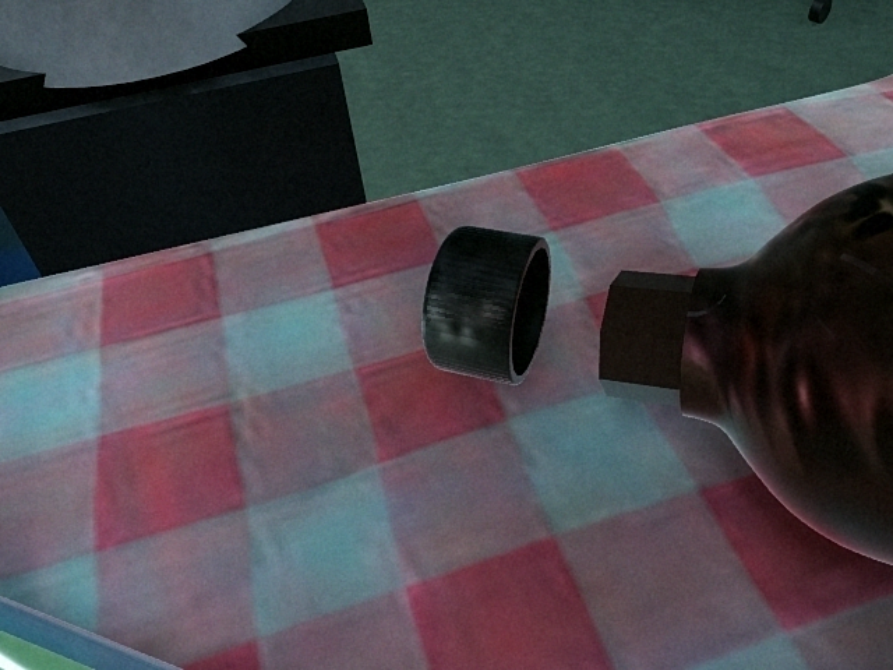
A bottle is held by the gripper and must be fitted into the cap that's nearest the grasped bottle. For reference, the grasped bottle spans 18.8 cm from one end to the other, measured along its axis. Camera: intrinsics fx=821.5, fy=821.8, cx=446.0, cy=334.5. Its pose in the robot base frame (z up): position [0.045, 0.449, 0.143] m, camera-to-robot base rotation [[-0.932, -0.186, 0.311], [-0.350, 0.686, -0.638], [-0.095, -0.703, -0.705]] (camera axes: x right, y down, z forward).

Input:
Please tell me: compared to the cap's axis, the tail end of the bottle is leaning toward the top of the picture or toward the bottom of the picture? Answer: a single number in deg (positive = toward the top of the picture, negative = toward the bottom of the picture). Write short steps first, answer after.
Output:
Leading end at x=613, y=333
30 mm back along its center line: x=788, y=352
If it were straight, that would be at x=785, y=364
The difference has a component of 13.0 px toward the top of the picture
At about 5.81 px/mm, that's 13.0 / 5.81 = 2.2 mm
Its tail end leans asin(2.2 / 30) = 4° that way, so its leading end points toward the bottom of the picture
=> +4

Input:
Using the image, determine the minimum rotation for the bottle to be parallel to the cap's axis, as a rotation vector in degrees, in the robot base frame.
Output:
[0, -7, 0]

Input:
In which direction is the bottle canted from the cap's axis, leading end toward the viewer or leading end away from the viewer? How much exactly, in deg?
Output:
5 degrees away

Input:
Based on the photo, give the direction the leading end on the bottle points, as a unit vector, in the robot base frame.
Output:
[0.99, -0.01, -0.12]

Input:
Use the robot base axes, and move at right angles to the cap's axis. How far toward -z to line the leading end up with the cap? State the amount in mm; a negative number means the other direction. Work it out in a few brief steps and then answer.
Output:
Move toward the bottom of the picture ≈ -1.1 mm, along [0.00, 0.71, -0.70]
Move away from the viewer ≈ -1.1 mm, along [0.00, -0.70, -0.71]
z: -1.1 × -0.7 + -1.1 × -0.71 = 1.6 mm
=> -1.6

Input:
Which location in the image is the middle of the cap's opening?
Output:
x=531, y=312

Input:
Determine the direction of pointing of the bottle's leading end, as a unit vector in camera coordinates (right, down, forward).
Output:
[-0.91, -0.11, 0.40]

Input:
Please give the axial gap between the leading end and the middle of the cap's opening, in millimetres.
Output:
15.8

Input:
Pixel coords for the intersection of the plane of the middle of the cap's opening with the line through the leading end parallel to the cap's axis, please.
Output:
x=531, y=317
